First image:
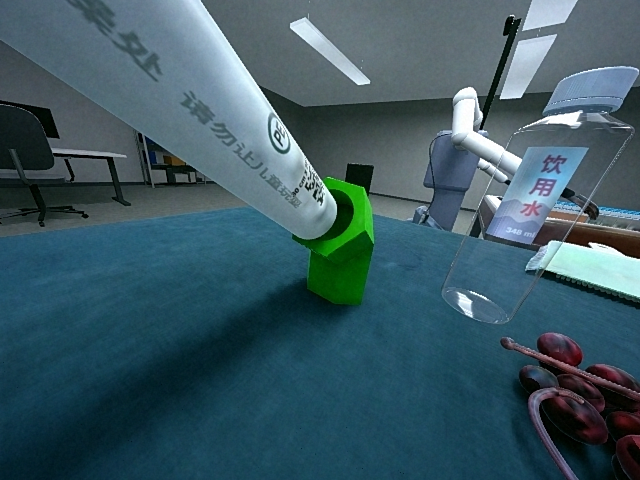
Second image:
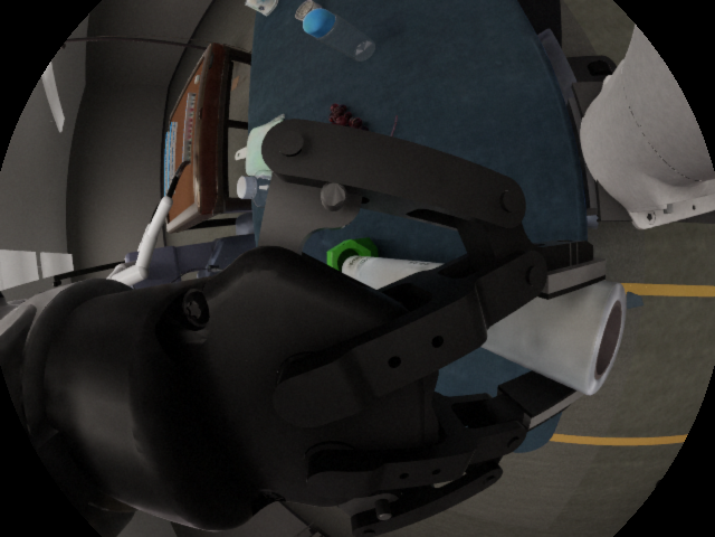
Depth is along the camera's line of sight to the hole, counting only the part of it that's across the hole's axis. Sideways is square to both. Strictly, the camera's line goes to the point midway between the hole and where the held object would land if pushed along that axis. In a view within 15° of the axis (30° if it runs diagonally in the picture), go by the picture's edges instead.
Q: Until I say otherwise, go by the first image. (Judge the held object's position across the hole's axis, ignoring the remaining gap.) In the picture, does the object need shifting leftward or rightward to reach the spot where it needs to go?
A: It needs shifting rightward.
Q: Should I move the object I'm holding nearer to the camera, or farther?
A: I should move it nearer.
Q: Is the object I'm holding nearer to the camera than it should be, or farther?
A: It's farther than it should be.
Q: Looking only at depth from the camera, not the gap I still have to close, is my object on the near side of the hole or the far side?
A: It's on the far side.
